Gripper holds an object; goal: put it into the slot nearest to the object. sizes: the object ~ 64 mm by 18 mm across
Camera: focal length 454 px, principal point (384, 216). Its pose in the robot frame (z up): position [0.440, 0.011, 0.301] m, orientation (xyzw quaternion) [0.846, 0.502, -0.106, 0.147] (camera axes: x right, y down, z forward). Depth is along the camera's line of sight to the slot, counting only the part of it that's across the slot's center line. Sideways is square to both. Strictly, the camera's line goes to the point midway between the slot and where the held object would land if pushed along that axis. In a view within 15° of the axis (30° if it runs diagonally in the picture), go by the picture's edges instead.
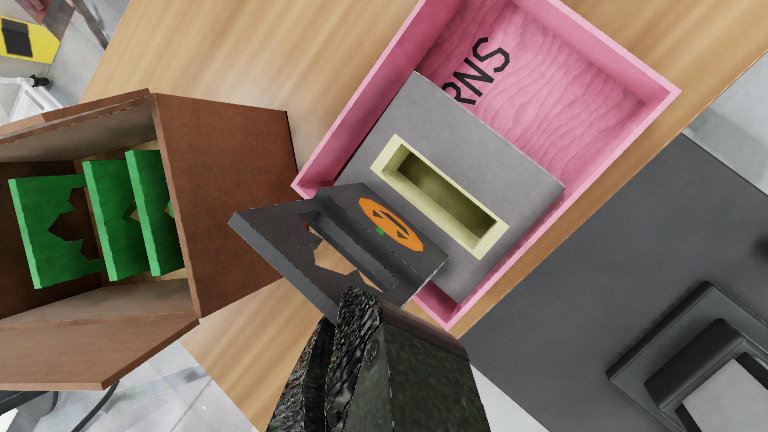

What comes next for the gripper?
Shift the object 0.006 m toward the top of the picture and 0.029 m nearer to the camera. Then guide it straight in.
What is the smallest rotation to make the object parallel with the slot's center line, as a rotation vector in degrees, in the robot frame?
[0, 1, 0]
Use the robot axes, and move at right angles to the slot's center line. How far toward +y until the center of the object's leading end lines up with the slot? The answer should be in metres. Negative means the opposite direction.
0.030
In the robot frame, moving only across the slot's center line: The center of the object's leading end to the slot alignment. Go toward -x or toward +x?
-x
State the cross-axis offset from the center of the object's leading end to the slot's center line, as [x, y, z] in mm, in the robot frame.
[-5.7, 29.5, 0.0]
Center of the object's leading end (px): (395, 230)
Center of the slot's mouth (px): (436, 196)
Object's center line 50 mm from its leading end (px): (361, 246)
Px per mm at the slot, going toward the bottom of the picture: 1.9
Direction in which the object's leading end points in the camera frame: [0.34, -0.12, 0.93]
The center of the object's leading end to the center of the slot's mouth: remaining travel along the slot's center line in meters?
Hard to tell from nearly end-on: roughly 0.000 to 0.015 m. A look from the side would settle it.
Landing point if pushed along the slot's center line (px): (396, 229)
